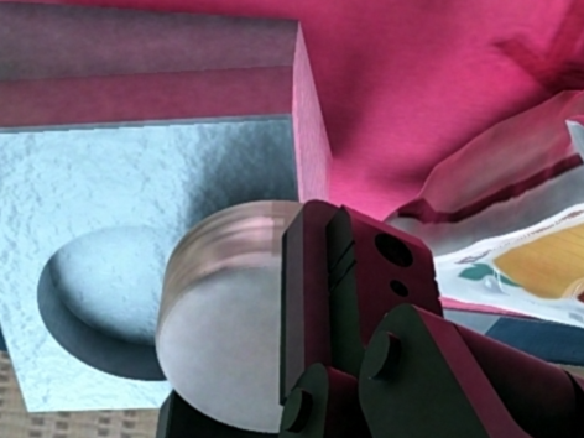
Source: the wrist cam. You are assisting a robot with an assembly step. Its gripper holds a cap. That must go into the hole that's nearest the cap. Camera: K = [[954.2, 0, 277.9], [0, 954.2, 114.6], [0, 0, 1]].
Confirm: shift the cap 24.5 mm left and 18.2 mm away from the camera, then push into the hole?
Yes. It's already straight, so go ahead.
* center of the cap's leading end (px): [277, 289]
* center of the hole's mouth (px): [143, 307]
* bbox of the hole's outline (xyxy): [37, 224, 249, 381]
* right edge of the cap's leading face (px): [388, 302]
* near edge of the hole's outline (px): [149, 225]
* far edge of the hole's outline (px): [137, 380]
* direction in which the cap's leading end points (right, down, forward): [0.03, -0.53, 0.85]
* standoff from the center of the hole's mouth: 10.2 mm
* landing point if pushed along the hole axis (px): [278, 251]
